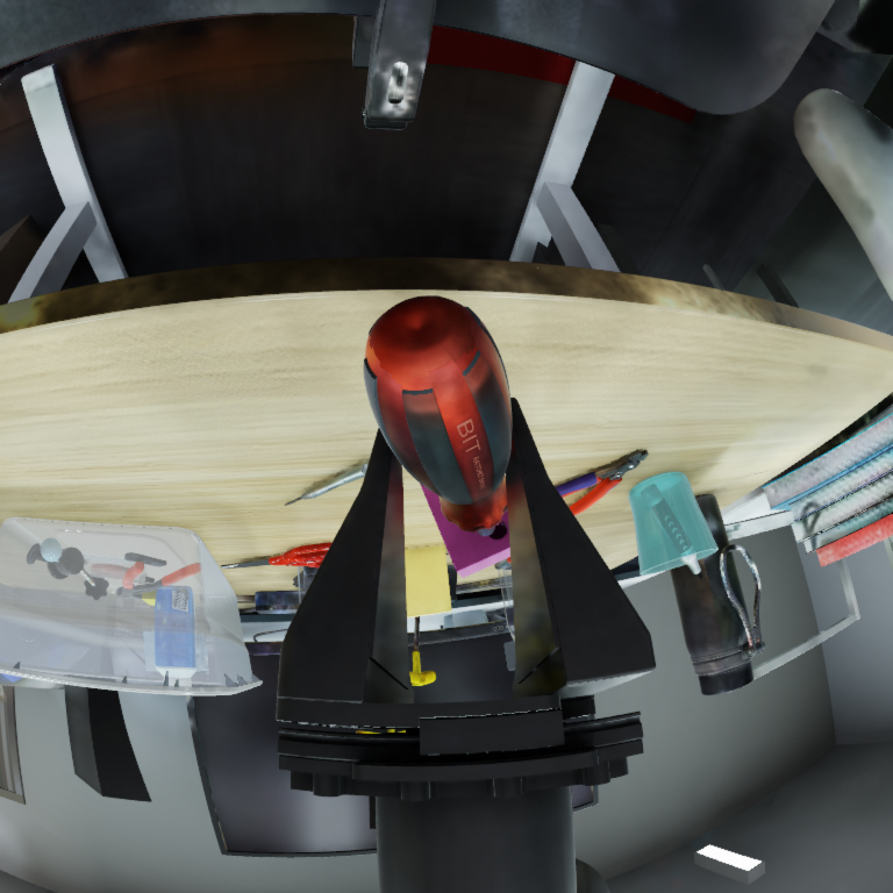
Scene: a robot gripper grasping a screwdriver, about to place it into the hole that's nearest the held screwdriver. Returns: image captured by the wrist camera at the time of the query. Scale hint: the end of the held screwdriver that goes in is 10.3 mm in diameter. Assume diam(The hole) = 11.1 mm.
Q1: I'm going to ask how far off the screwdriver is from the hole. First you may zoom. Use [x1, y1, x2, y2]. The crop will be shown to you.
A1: [440, 470, 560, 590]
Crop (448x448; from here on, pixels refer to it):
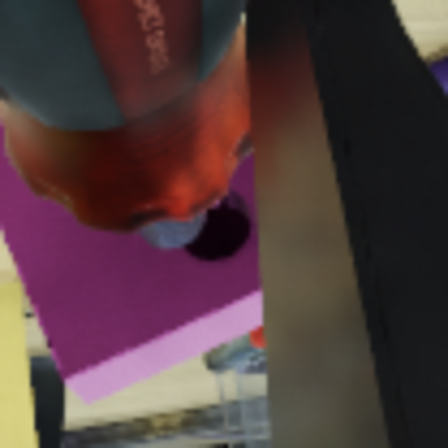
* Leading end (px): x=168, y=212
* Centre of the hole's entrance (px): x=212, y=222
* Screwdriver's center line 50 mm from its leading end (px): x=134, y=108
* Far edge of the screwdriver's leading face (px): x=155, y=178
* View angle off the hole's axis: 15°
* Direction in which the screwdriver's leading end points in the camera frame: [0.15, 0.39, 0.91]
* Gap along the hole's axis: 14.6 mm
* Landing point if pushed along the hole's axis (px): x=180, y=238
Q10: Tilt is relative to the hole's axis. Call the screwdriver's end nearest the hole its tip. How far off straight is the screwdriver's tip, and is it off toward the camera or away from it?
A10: 3°, away from the camera
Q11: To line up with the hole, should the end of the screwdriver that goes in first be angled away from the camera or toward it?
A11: toward
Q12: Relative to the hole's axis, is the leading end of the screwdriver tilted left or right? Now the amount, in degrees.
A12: Left, 1°
